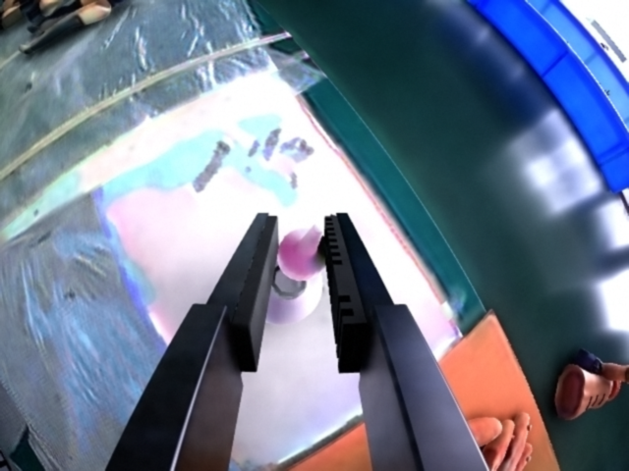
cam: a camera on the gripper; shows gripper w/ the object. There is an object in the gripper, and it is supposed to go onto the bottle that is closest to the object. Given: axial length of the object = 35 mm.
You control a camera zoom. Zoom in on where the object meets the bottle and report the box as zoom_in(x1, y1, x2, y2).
zoom_in(250, 190, 390, 330)
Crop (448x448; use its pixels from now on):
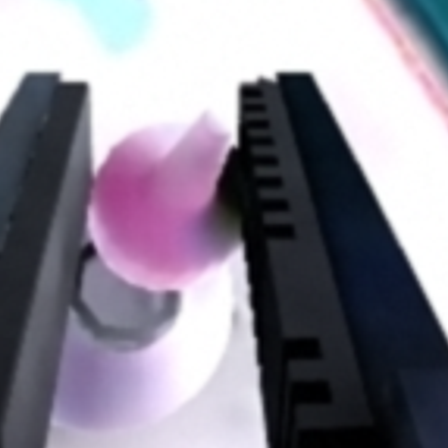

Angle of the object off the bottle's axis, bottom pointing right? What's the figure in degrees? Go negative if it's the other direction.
0

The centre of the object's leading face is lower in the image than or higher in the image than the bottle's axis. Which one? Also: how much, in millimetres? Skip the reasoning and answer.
Higher, 7.4 mm

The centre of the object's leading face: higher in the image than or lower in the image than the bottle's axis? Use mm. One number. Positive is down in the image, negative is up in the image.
-7.4
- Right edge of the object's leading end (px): (238, 218)
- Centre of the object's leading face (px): (162, 216)
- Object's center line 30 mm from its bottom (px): (205, 135)
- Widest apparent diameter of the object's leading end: 151 px
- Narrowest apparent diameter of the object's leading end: 147 px
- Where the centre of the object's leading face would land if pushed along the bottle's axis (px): (160, 219)
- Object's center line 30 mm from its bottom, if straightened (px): (207, 141)
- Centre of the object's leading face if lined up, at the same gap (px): (125, 283)

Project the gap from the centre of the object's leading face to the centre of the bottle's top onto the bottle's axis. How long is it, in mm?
Hard to tell when looking along the axis: probably 0 to 8 mm. A look from the side would settle it.
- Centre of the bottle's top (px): (123, 285)
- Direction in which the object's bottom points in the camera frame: [-0.16, 0.28, 0.95]
